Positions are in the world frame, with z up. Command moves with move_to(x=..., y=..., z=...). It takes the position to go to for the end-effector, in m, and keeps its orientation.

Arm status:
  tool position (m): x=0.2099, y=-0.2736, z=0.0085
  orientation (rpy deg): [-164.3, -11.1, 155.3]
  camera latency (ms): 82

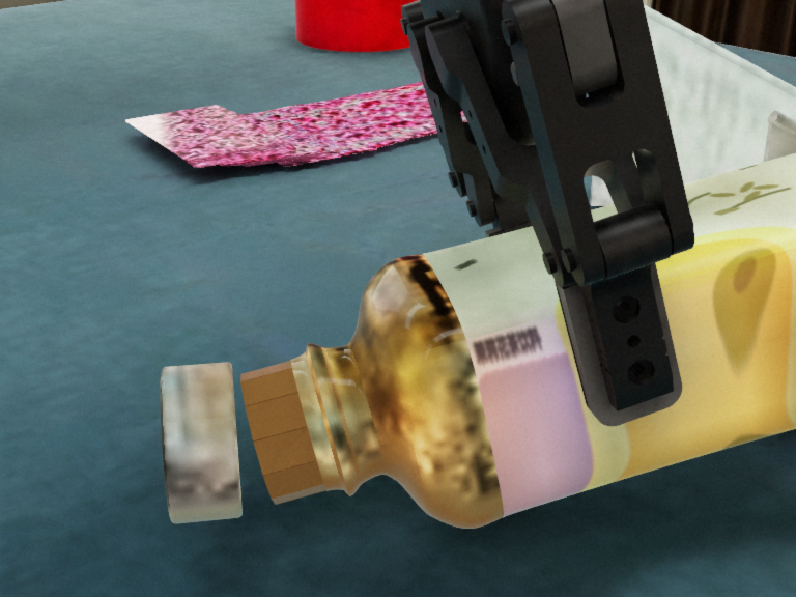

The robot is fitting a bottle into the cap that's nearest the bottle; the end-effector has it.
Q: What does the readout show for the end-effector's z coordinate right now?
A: 0.0085 m
